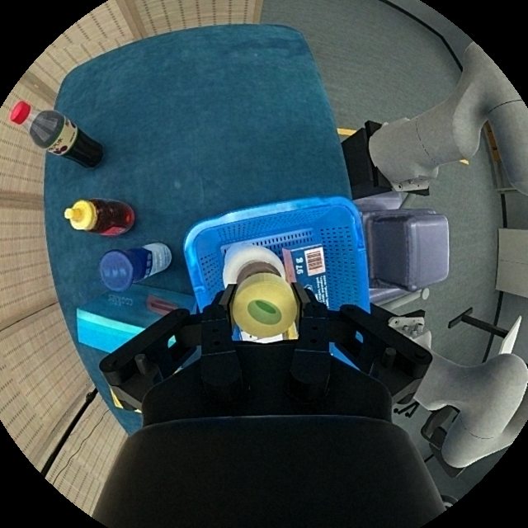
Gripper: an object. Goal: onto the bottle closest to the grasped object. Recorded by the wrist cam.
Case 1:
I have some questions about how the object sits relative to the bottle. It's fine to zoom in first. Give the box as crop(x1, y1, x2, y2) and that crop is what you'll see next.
crop(210, 240, 310, 340)
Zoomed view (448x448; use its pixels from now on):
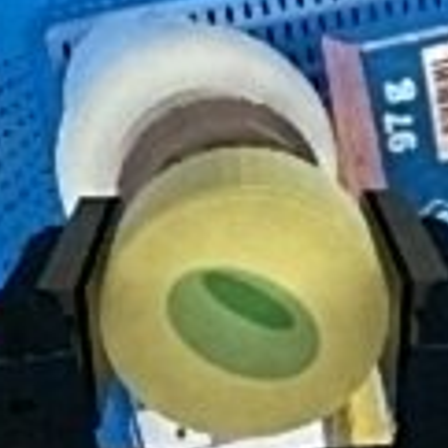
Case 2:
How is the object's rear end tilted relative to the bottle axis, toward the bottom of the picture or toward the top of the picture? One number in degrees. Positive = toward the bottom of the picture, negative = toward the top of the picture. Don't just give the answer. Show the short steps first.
Leading end at (242, 268)
10 mm back along its center line: (243, 298)
If it were straight, that would be at (255, 288)
The difference has a component of 9.9 px toward the bottom of the picture
At about 6.57 px/mm, that's 9.9 / 6.57 = 1.5 mm
Its rear end leans asin(1.5 / 10) = 9° that way, so its leading end points toward the top of the picture
Answer: +9
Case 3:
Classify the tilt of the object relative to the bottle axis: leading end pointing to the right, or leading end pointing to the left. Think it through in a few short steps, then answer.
Leading end at (242, 268)
10 mm back along its center line: (243, 298)
If it were straight, that would be at (255, 288)
The difference has a component of 11.1 px to the left
At about 6.88 px/mm, that's 11.1 / 6.88 = 1.6 mm
Its rear end leans asin(1.6 / 10) = 9° that way, so its leading end points to the right
Answer: right
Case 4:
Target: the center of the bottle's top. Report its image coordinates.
(235, 221)
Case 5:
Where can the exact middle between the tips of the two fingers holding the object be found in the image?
(242, 260)
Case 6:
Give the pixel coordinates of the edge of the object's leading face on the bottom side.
(242, 378)
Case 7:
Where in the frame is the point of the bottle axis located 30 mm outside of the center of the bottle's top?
(268, 270)
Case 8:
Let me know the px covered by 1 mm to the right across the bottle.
5.5
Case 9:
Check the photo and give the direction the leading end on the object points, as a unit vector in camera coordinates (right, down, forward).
[-0.01, -0.28, 0.96]
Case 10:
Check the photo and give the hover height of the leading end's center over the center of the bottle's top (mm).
27.3 mm
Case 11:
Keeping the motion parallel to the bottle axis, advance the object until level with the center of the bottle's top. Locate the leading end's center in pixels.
(216, 224)
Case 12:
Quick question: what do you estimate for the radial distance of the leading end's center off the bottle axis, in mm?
3.4 mm
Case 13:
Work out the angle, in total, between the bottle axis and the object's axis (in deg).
13°
